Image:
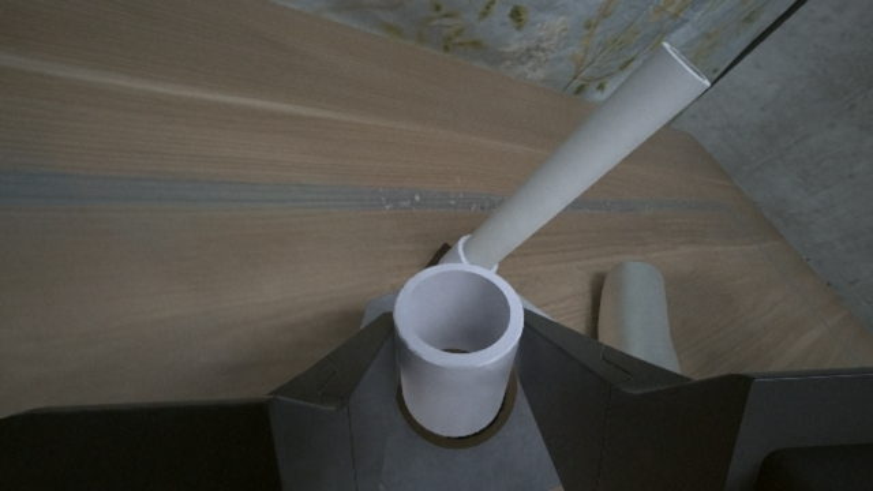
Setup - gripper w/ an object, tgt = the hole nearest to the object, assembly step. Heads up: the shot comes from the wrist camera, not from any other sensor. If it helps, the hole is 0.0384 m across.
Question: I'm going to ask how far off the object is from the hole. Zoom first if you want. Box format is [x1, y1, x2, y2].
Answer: [290, 211, 570, 491]
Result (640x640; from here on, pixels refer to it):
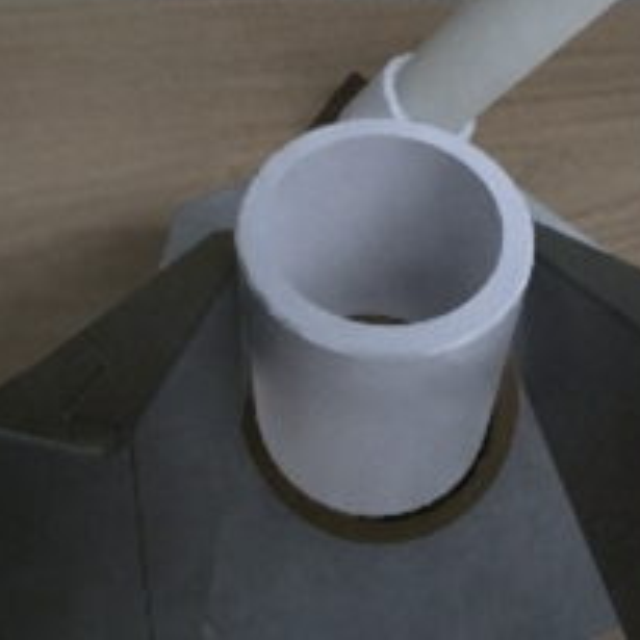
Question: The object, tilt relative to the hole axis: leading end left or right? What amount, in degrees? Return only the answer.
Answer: left, 7 deg
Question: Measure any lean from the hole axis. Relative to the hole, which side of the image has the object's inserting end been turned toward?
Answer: Left
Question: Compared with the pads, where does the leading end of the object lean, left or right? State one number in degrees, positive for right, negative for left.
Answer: 0
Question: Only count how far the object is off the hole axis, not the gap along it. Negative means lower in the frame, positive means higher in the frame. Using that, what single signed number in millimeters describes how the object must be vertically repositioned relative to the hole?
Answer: +3 mm
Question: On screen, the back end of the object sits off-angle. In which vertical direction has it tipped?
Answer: Up
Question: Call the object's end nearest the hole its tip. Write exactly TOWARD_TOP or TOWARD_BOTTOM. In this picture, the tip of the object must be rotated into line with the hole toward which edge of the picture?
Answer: TOWARD_TOP
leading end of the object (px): (371,394)
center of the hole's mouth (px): (375,383)
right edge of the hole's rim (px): (500,381)
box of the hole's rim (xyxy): [255, 261, 500, 521]
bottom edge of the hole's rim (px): (378,523)
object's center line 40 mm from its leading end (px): (383,223)
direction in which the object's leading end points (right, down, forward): [0.00, 0.74, 0.67]
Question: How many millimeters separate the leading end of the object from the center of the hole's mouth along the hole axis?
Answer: Unclear when looking along the axis: roughly 3 to 18 mm. A look from the side would settle it.
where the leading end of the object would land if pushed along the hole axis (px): (375,401)
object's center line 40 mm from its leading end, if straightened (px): (341,348)
